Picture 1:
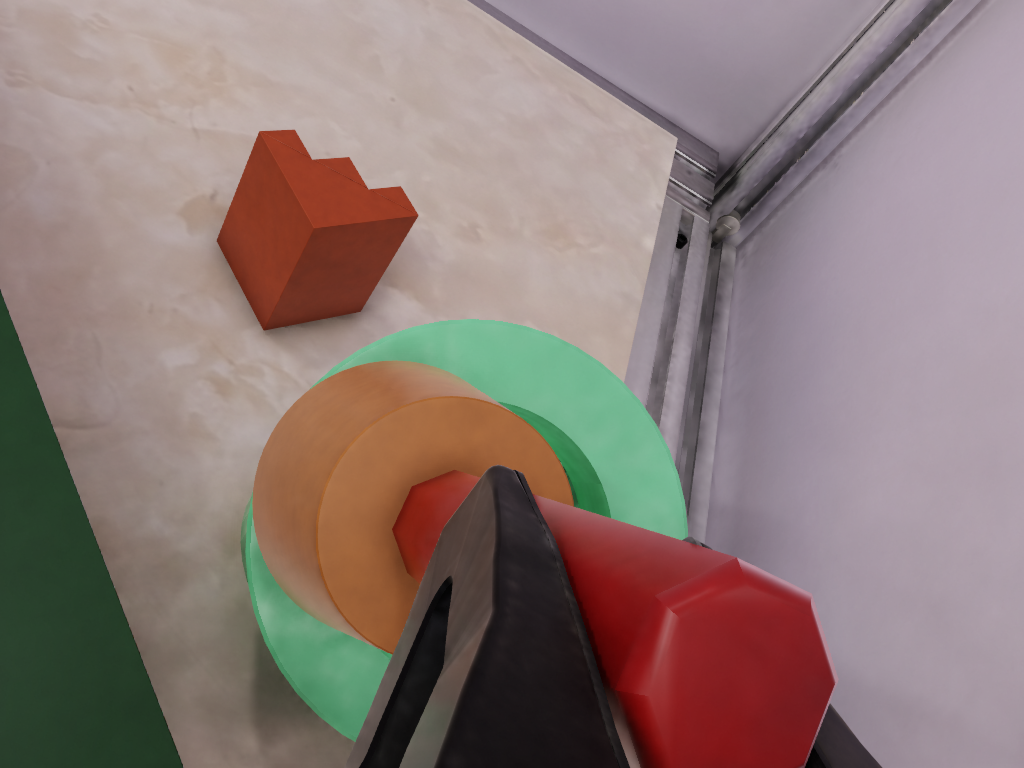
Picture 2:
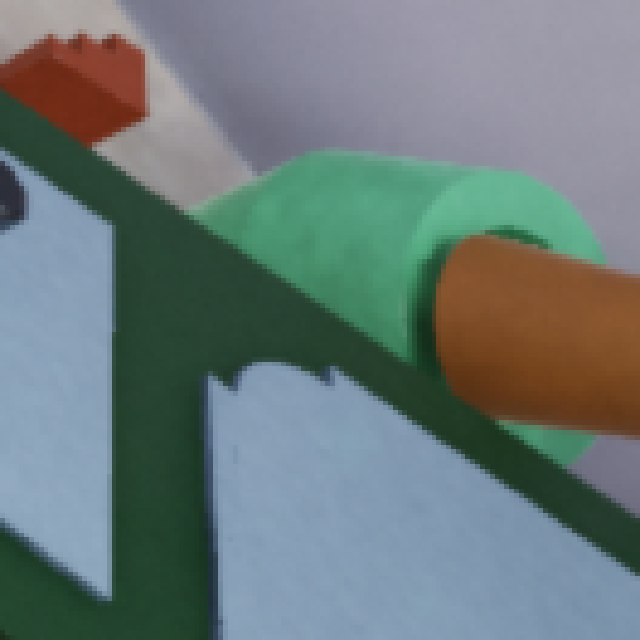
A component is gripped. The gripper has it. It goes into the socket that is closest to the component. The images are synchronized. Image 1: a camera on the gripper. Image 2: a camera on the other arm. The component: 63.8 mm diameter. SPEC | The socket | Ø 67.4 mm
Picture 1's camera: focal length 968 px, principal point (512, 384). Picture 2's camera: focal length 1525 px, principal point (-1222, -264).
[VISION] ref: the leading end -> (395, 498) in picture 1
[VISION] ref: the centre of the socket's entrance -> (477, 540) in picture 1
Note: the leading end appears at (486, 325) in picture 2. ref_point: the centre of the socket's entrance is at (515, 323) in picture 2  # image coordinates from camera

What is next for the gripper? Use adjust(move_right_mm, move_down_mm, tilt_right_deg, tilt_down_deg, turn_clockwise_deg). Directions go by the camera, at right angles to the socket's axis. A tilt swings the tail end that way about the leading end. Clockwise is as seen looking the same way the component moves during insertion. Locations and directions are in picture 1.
adjust(19.8, 10.2, -7, -4, 0)
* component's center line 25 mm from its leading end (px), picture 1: (418, 511)
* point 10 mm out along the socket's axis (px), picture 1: (484, 544)
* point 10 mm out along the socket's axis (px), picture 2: (552, 330)
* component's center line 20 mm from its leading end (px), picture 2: (567, 341)
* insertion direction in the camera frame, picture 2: [-0.21, 0.11, 0.97]
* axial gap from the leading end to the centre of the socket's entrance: 4.6 mm
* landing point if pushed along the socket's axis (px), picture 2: (469, 322)
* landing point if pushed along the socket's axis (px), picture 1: (393, 498)
